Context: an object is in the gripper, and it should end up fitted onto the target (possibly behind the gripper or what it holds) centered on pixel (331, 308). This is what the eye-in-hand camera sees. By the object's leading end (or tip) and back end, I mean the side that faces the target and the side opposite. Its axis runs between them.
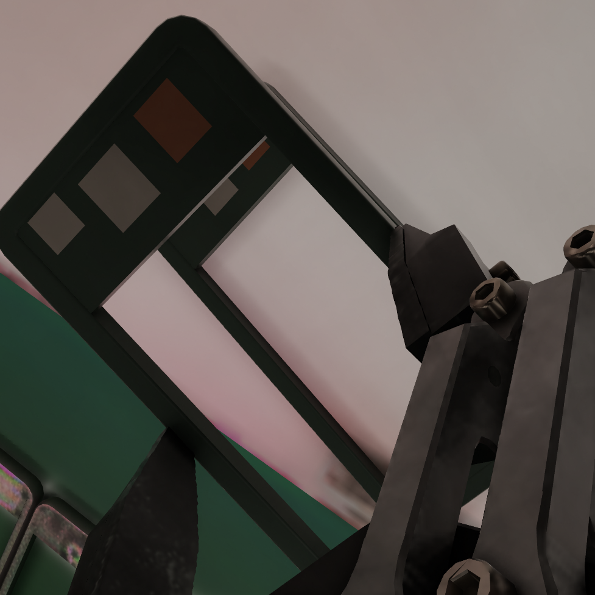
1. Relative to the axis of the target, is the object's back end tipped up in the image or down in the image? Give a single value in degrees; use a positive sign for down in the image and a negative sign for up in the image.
3

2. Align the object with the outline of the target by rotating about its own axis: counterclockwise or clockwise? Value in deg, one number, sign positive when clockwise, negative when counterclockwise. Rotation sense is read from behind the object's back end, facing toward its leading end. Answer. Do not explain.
-2

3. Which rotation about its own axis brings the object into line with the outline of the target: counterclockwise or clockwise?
Counterclockwise

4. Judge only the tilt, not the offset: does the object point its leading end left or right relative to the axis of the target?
Left

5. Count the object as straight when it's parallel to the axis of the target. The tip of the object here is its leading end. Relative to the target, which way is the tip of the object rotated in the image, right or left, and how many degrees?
Left, 10 degrees

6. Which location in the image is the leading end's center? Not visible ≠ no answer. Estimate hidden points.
(314, 367)

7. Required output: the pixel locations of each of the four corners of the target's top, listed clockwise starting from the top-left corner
(251, 67), (584, 422), (410, 546), (126, 216)

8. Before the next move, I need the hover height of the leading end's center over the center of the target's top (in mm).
76.5 mm

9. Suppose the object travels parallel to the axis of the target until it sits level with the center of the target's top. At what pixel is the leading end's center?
(384, 311)

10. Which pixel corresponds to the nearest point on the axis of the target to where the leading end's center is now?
(243, 362)

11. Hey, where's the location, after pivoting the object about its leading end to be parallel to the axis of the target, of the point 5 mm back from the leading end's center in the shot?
(308, 372)

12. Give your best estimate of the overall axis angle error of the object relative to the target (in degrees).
10°
